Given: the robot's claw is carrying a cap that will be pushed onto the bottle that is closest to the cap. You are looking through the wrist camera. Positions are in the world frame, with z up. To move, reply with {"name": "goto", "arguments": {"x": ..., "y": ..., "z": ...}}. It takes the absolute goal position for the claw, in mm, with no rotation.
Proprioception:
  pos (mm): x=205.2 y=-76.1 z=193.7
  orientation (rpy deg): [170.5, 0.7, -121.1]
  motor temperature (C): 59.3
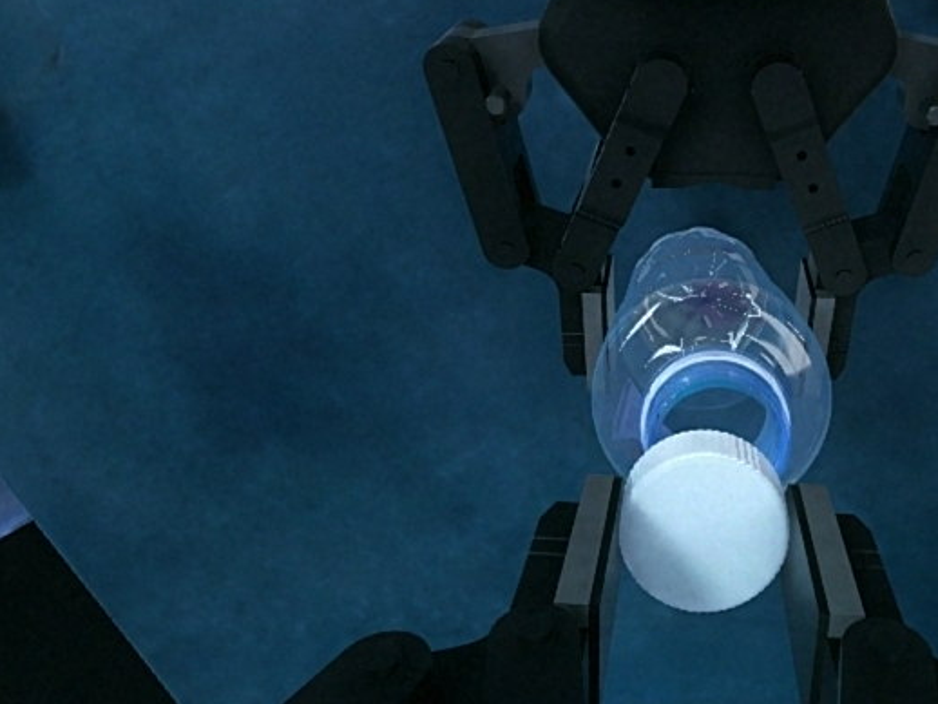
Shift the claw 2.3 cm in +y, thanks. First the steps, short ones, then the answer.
Now at x=205.2 y=-76.1 z=193.7
Move by x=0.0 y=23.0 z=0.0
x: 205.2 + 0.0 = 205.2
y: -76.1 + 23.0 = -53.1
z: 193.7 + 0.0 = 193.7
Answer: {"name": "goto", "arguments": {"x": 205.2, "y": -53.1, "z": 193.7}}
